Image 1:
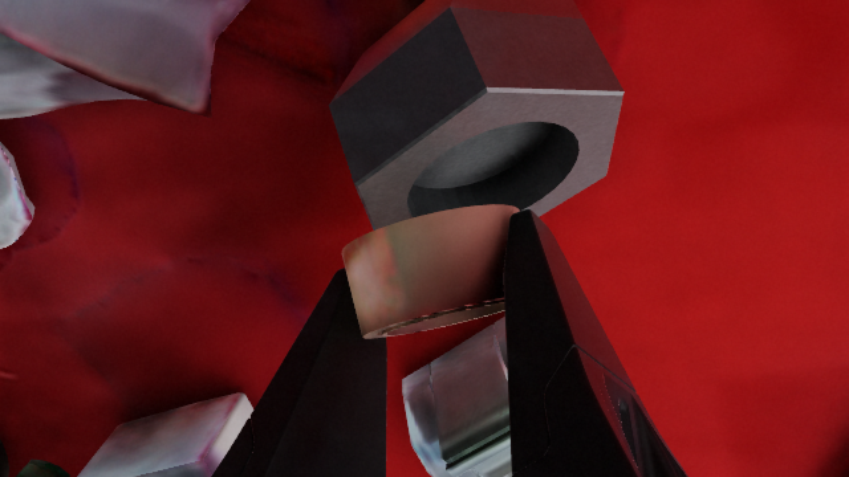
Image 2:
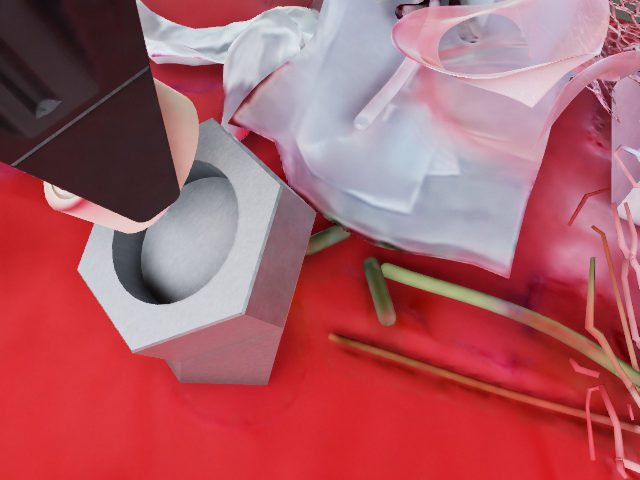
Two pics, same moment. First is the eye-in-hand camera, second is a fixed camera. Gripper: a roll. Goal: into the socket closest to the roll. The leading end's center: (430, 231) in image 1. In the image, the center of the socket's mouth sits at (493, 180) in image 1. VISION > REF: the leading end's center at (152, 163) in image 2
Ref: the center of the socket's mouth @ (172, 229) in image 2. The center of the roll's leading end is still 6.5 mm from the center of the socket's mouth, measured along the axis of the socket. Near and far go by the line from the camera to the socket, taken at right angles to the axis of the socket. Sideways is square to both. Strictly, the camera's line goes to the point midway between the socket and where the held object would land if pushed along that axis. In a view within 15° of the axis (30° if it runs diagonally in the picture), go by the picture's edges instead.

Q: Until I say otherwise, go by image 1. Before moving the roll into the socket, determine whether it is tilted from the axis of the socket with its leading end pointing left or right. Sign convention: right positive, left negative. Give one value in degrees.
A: 6
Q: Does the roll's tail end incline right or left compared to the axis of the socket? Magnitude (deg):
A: 6 degrees left
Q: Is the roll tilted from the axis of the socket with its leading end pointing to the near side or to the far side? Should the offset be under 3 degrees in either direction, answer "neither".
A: near side
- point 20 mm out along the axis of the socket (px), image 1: (529, 264)
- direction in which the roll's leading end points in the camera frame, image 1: [-0.25, -0.94, 0.21]
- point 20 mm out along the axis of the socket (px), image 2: (115, 201)
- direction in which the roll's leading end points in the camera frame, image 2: [0.61, 0.27, 0.75]
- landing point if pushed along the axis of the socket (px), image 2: (168, 173)
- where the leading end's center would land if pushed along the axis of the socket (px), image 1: (420, 203)
